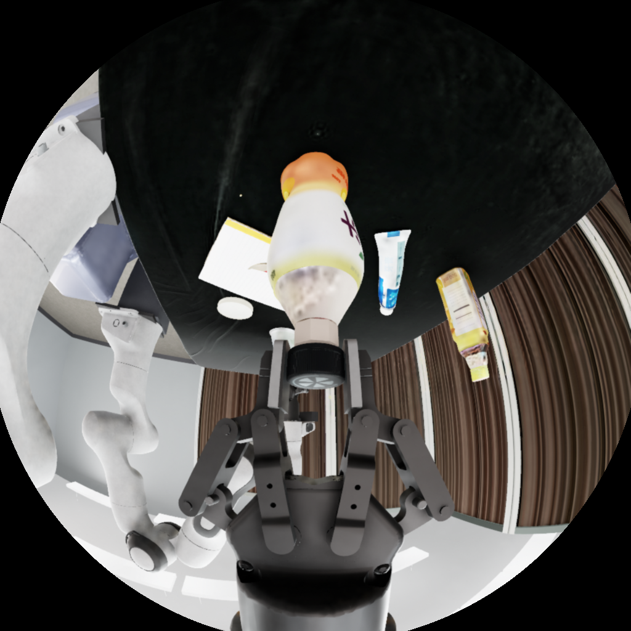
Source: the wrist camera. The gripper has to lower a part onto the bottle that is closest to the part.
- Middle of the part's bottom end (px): (315, 355)
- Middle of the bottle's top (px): (315, 347)
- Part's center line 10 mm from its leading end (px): (315, 371)
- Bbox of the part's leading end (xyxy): [287, 342, 344, 365]
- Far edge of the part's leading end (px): (315, 365)
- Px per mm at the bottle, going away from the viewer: 0.6
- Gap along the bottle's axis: 4.2 mm
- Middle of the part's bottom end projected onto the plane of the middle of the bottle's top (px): (315, 348)
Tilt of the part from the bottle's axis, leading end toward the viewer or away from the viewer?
Away
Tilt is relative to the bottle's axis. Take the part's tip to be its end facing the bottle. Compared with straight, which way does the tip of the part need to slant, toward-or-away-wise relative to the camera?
Toward the camera
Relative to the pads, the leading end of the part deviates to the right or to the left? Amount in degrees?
0°
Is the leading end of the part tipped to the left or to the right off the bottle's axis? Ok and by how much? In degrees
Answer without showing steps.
0°
